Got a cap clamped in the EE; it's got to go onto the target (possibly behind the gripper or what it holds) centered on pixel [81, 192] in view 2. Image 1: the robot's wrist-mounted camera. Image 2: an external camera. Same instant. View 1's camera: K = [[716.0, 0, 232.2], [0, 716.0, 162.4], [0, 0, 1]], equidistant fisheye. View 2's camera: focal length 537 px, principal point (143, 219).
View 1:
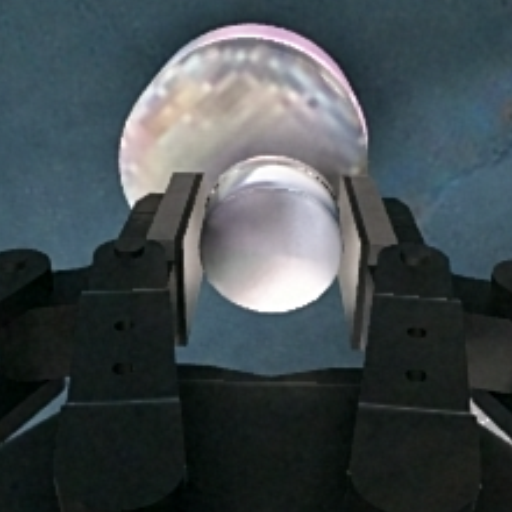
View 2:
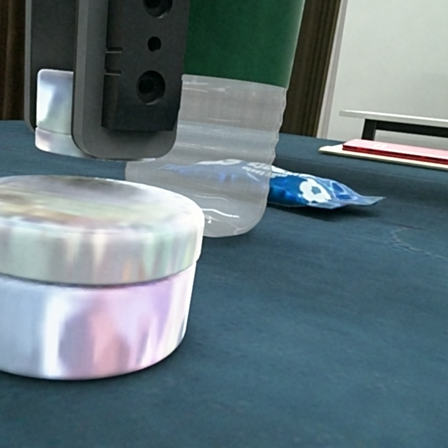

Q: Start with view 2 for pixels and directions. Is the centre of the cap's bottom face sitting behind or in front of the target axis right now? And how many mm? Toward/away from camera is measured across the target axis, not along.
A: 10.1 mm behind

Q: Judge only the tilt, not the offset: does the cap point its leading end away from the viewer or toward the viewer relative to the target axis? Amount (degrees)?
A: 0°

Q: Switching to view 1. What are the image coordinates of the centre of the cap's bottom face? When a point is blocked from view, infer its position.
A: (272, 214)

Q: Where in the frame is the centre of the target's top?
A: (237, 174)

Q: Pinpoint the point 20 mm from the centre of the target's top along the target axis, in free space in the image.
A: (232, 210)

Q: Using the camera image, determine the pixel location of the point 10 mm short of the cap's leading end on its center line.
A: (271, 233)

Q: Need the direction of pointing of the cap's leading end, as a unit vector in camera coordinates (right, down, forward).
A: [0.07, -0.35, 0.93]

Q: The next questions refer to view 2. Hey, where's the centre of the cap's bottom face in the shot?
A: (95, 154)

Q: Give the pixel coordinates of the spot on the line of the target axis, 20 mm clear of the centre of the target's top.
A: (87, 105)

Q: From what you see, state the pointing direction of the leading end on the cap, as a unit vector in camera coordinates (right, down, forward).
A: [-0.09, 0.96, 0.25]

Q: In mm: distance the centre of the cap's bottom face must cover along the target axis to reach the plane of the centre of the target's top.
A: 7.8 mm

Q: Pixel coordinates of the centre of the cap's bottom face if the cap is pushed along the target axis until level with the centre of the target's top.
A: (93, 185)

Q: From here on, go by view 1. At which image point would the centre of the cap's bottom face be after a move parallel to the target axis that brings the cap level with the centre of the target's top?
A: (272, 200)

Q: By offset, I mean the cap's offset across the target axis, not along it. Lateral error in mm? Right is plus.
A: 8.7 mm

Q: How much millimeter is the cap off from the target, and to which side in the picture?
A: 8.7 mm to the right
